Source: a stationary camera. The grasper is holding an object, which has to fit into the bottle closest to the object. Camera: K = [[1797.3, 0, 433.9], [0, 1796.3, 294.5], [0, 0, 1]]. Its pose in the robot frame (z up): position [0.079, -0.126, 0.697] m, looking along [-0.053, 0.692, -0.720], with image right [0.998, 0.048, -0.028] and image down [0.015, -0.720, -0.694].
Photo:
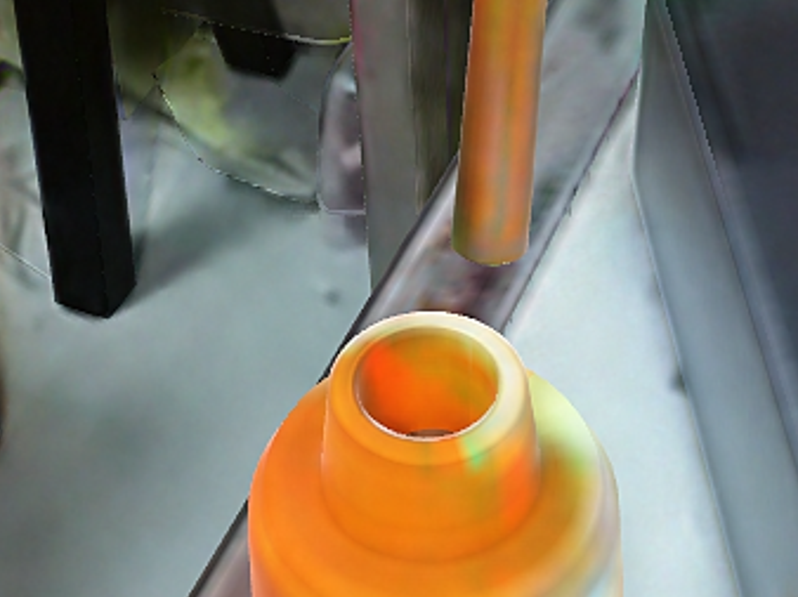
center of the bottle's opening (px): (427, 381)
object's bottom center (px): (486, 253)
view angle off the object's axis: 59°
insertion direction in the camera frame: [0.03, 0.69, 0.72]
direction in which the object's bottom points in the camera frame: [-0.13, 0.83, 0.54]
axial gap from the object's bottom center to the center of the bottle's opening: 25.3 mm
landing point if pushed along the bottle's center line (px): (488, 435)
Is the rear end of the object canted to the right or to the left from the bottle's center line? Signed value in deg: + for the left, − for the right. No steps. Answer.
-9
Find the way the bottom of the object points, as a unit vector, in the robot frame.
[-0.15, -0.23, -0.96]
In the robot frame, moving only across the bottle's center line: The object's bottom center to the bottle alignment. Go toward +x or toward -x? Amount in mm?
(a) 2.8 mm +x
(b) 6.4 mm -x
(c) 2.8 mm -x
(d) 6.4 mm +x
b
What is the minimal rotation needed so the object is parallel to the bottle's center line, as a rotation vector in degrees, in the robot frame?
[13, -8, 0]
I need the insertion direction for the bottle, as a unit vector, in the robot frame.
[0.00, 0.00, -1.00]
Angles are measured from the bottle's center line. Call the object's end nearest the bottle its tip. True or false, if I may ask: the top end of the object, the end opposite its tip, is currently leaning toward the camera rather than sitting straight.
False
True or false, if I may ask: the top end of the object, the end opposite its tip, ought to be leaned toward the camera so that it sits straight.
True
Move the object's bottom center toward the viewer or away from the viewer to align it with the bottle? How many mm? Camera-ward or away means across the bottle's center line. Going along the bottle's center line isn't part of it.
7.3 mm away
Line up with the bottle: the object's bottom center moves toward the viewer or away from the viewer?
away
